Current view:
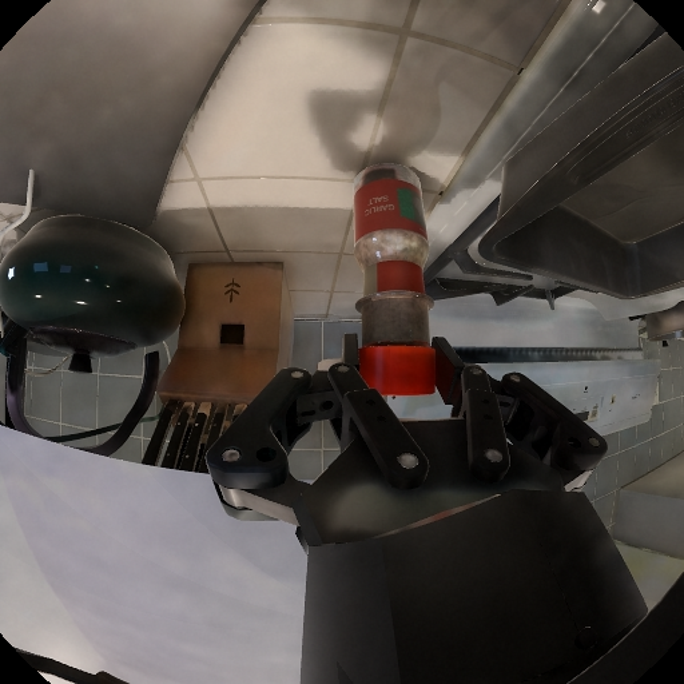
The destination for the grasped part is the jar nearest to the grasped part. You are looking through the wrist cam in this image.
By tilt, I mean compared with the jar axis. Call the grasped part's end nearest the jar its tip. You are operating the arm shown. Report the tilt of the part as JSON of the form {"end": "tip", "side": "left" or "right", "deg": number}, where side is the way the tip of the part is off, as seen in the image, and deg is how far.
{"end": "tip", "side": "right", "deg": 1.7}
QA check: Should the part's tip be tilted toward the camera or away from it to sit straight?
The tip should be tilted 3.8° away from the camera.
